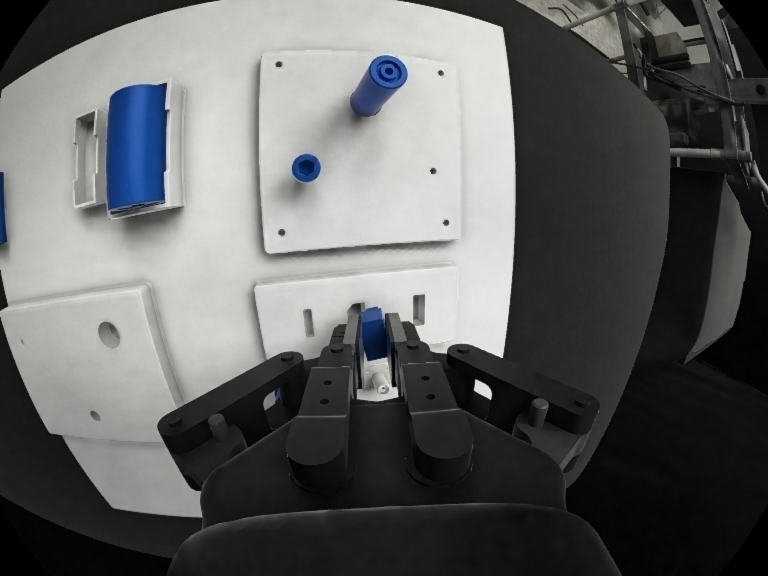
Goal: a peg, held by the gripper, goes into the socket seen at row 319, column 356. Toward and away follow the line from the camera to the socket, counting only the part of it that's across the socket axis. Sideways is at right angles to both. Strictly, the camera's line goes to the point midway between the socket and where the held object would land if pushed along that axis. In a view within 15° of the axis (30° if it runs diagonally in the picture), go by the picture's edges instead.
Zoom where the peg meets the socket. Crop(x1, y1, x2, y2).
crop(310, 270, 410, 370)
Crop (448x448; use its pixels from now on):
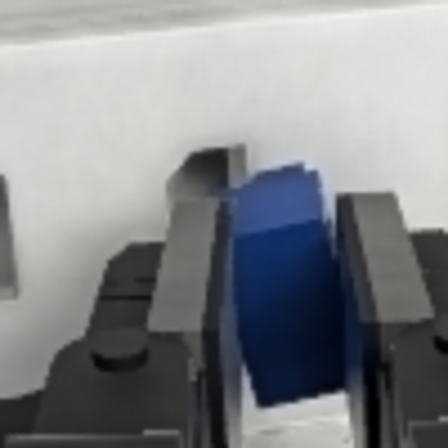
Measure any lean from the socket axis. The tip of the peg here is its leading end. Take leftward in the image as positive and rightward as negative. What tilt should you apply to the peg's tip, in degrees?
12°
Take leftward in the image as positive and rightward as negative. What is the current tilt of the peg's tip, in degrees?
-12°
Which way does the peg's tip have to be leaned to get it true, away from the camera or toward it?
Toward
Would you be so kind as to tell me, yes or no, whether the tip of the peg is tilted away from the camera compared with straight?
Yes
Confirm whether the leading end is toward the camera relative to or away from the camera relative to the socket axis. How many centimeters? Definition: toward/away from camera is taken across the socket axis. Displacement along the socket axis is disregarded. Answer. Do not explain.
0.59 cm away
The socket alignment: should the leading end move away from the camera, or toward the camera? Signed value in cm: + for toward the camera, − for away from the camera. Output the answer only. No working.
+0.59
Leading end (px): [286, 229]
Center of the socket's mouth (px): [208, 220]
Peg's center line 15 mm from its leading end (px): [288, 277]
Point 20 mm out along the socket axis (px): [243, 284]
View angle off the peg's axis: 22°
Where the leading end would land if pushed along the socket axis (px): [283, 225]
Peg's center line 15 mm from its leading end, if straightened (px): [318, 276]
